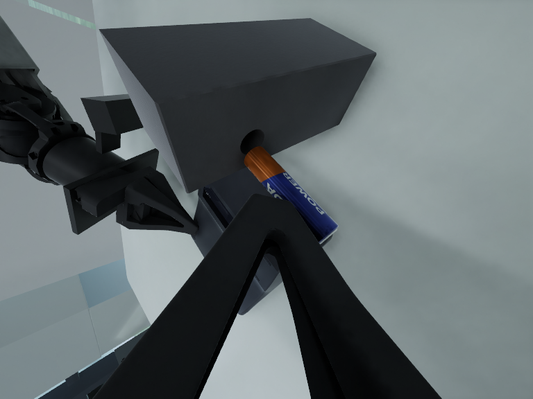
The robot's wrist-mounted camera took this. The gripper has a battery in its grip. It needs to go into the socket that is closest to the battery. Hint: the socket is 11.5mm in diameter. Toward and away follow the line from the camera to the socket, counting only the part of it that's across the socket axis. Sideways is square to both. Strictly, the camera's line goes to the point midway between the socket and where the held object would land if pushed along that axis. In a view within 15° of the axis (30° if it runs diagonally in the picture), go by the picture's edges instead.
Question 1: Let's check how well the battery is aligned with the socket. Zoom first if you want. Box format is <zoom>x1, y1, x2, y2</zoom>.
<zoom>200, 100, 330, 230</zoom>
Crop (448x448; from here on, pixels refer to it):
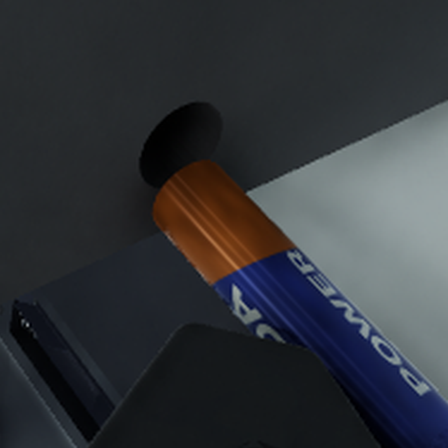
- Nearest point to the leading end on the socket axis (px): [182, 147]
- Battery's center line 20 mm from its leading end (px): [285, 301]
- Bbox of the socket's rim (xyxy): [139, 101, 222, 188]
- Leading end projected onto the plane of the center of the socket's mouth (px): [180, 188]
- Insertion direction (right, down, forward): [-0.61, -0.71, 0.36]
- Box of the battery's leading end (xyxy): [145, 152, 214, 221]
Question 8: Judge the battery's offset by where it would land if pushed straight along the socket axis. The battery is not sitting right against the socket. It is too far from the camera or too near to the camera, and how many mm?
Too far from the camera, by 6 mm.
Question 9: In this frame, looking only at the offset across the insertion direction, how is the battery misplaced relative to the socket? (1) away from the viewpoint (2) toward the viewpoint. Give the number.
1
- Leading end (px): [181, 188]
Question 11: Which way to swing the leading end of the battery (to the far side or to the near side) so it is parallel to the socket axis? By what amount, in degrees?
0°
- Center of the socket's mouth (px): [182, 146]
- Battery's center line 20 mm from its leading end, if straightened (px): [286, 299]
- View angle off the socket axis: 54°
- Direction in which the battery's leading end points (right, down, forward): [-0.61, -0.71, 0.35]
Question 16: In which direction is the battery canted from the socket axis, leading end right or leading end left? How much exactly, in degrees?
1° right
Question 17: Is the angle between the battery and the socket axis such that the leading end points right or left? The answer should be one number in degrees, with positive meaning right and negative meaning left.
1
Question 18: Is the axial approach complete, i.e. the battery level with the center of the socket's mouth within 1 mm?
Yes
